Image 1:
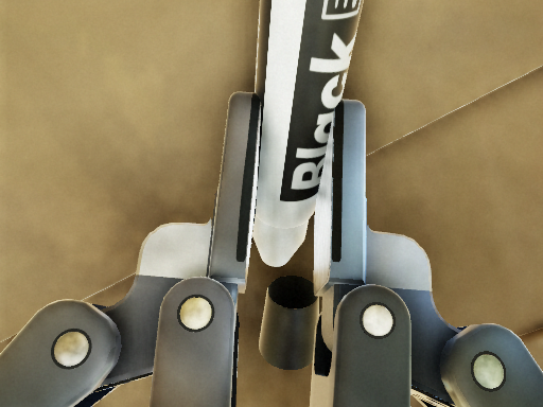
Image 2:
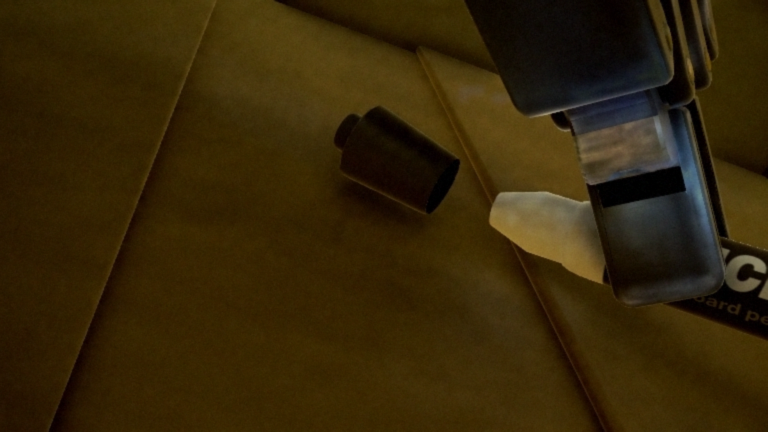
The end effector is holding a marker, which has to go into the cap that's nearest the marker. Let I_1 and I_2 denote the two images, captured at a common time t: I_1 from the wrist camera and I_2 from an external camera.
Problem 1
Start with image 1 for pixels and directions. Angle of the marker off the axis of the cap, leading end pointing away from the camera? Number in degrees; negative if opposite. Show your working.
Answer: If it were straight, the marker would be seen about 54° from end-on
It's seen about 41° from end-on
Its back end leans 54 - 41 = 13° towards the camera, so its leading end points away from the camera
Final answer: 13

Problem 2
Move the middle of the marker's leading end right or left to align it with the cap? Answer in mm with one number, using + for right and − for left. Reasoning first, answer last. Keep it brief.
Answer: Leading end at (275, 255), cap at (293, 292)
Gap along the axis ≈ 12.7 mm
Pushed straight in, it lands at (273, 290)
Its miss has a component of 19.9 px left
Scale that way ≈ 3.39 px/mm
Offset = 19.9 / 3.39 = 5.9 mm
Final answer: 5.9
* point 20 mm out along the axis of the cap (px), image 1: (297, 235)
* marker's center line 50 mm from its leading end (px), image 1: (297, 95)
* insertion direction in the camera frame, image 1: [-0.04, 0.87, 0.49]
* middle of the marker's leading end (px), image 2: (496, 208)
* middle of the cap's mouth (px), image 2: (441, 186)
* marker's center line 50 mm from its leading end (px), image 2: (716, 279)
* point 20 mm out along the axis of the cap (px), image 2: (516, 229)
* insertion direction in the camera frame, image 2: [-0.82, -0.50, 0.27]
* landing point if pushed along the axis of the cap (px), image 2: (450, 182)
